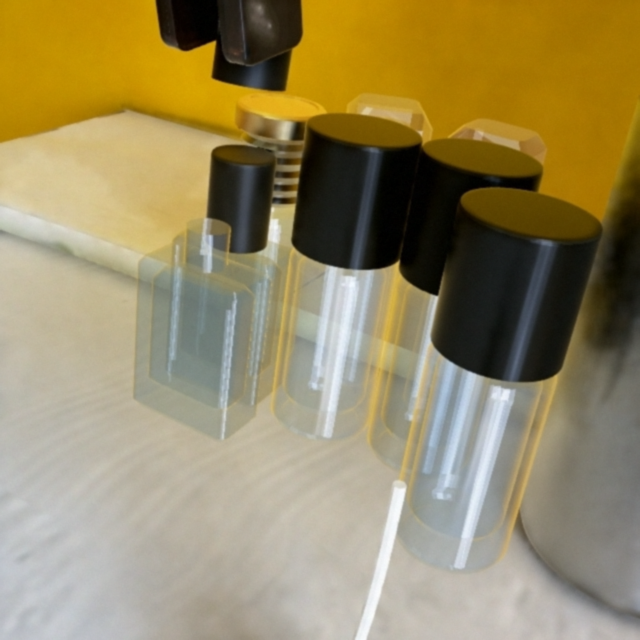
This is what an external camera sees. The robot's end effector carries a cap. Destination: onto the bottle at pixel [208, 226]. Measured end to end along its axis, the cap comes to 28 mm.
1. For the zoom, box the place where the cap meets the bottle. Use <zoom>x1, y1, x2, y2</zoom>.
<zoom>90, 50, 360, 320</zoom>
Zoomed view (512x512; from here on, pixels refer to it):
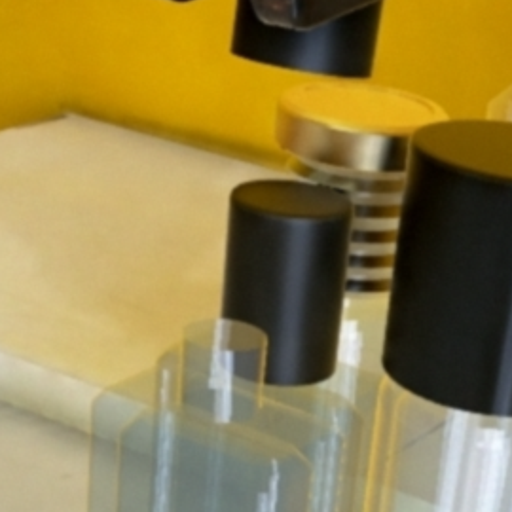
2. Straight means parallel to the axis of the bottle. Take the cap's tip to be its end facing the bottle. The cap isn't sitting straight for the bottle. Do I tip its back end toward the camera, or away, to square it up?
Toward
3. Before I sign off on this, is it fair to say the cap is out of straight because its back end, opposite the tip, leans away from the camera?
Yes
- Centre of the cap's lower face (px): [301, 64]
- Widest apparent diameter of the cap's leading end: 144 px
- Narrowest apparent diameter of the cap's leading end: 14 px
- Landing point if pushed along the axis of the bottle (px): [274, 349]
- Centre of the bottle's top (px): [224, 334]
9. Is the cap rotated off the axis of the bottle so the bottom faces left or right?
Left
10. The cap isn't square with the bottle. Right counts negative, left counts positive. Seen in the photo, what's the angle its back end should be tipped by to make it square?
3°
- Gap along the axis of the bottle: 42 mm
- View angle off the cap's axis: 85°
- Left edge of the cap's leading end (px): [229, 51]
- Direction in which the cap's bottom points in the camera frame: [-0.18, 0.93, 0.33]
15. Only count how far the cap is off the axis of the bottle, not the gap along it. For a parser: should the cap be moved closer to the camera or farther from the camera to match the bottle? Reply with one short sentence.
It should be moved farther from the camera.
